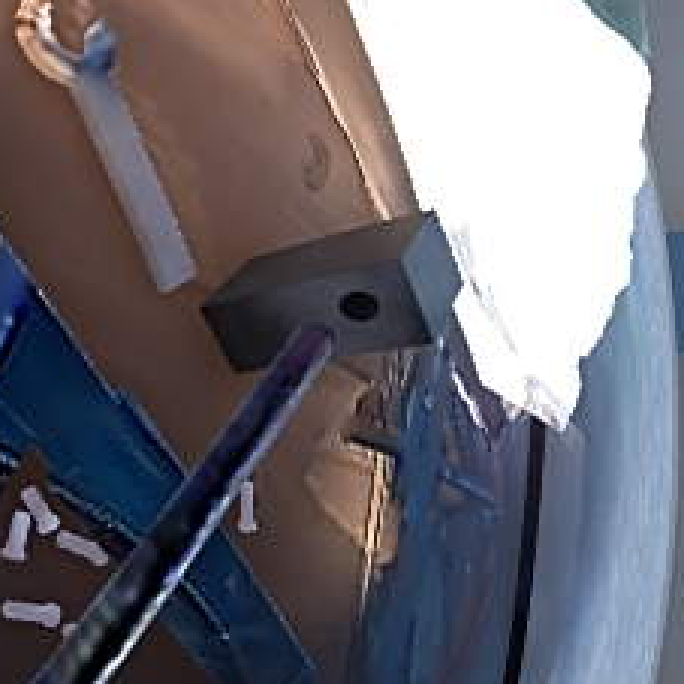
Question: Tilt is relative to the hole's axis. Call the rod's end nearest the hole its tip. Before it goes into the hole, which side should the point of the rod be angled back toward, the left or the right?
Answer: It should be angled back toward the right.
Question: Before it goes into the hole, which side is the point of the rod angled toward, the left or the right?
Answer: It's angled toward the left.
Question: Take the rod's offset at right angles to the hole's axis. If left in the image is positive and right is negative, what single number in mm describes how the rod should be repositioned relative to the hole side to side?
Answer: -3.7 mm
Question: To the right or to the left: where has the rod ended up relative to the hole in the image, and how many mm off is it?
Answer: To the left, 3.7 mm
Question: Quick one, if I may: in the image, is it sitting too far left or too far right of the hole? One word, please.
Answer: left
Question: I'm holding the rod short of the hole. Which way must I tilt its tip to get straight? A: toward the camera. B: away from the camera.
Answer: A
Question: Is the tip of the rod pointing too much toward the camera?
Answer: No
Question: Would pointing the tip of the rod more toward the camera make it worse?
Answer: No
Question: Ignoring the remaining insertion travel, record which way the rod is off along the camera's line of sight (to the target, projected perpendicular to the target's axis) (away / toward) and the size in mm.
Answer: Toward, 2.8 mm
